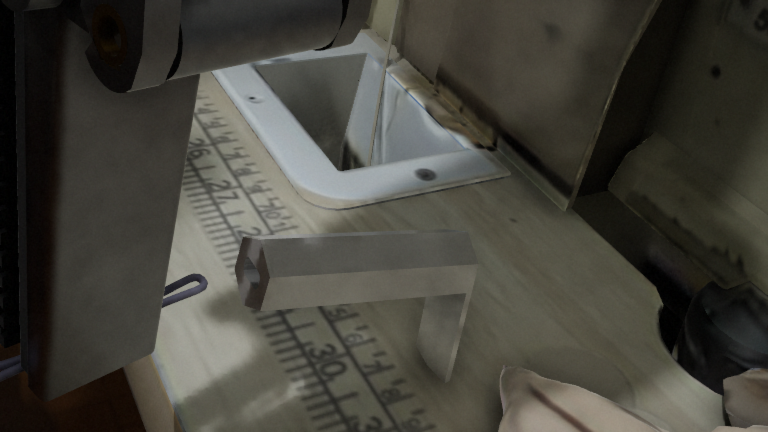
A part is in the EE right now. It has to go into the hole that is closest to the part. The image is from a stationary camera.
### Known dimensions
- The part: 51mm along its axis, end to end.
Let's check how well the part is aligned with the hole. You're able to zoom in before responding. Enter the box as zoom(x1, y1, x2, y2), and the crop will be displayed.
zoom(110, 200, 270, 360)
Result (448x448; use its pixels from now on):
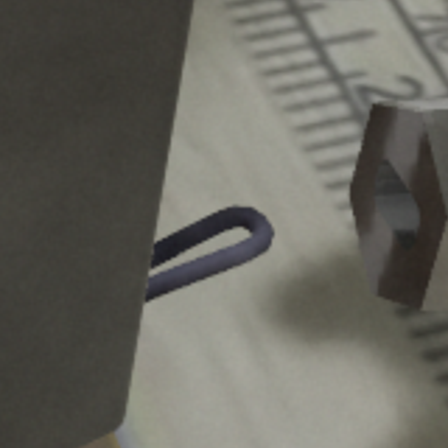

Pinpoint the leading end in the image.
(267, 220)

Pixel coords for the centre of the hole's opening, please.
(396, 204)

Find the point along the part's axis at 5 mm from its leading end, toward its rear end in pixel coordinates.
(207, 246)

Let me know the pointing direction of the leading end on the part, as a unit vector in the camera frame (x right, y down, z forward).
[0.65, -0.31, 0.69]

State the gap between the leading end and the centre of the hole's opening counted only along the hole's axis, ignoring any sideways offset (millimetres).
8.5 mm

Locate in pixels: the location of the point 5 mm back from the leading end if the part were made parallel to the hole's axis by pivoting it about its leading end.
(197, 224)

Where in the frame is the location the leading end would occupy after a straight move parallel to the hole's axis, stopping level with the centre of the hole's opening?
(380, 212)

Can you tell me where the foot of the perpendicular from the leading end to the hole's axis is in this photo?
(282, 211)

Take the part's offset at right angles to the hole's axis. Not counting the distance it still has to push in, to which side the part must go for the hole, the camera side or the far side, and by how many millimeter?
To the camera side, 2.7 mm.

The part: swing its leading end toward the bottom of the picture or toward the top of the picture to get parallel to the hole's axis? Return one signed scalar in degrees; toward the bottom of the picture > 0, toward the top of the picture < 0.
18

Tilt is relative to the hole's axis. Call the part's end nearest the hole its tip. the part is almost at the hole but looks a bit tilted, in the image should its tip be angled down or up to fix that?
its tip should be angled down.

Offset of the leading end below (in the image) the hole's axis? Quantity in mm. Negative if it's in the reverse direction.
0.5

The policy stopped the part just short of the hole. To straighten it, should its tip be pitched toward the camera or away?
Its tip should be pitched toward the camera.

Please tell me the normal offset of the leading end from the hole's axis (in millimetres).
2.7 mm
